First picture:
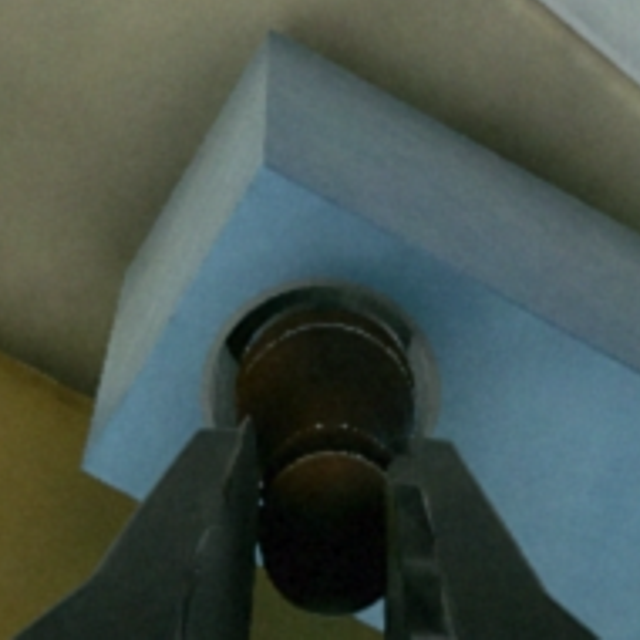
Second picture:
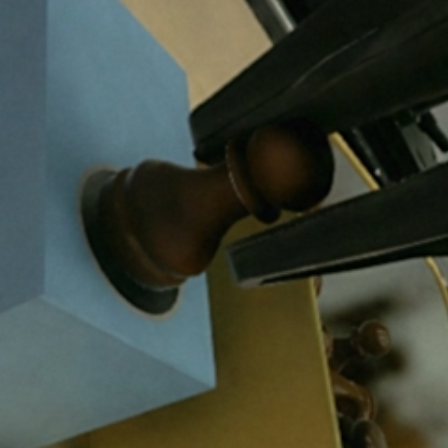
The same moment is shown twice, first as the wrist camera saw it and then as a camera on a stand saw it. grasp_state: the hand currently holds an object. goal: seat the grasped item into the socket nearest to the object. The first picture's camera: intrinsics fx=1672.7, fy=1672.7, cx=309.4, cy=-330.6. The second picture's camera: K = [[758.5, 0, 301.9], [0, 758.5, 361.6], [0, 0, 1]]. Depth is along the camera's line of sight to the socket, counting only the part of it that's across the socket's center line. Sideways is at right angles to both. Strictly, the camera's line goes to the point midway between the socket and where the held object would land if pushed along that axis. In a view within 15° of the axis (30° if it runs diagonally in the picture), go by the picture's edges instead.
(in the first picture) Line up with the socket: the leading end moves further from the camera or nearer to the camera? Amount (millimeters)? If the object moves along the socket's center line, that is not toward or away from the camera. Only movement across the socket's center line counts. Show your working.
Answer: The first picture: leading end at (323, 377), socket at (320, 393)
The second picture: leading end at (134, 236), socket at (134, 242)
Let g be the gap along the axis, d the offset away from the first picture's camera, and s the offset to the right in the first picture
s ≈ 0.3 mm
In the first picture it looks -1.3 mm out along the axis: 0.48 g + 0.88 d = -1.3
In the second picture it looks 0.3 mm out along the axis: 0.87 g + 0.49 d + 0.08 s = 0.3
Solving: g = 1.7 mm, d = -2.4 mm
Final answer: Further, 2.4 mm
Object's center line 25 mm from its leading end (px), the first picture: (333, 544)
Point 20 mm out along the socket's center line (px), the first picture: (324, 521)
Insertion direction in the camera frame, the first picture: [-0.01, -0.09, 1.00]
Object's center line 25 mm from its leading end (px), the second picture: (302, 157)
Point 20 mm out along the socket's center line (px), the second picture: (263, 184)
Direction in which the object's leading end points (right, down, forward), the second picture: [-0.88, 0.31, 0.37]
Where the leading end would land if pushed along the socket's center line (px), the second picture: (123, 241)
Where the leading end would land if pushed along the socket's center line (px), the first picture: (323, 368)
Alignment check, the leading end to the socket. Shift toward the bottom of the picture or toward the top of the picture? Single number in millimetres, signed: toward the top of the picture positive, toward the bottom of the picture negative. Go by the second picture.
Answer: -0.7
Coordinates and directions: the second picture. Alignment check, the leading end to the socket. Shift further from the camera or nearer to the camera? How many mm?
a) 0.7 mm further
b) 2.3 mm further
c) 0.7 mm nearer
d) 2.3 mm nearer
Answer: b
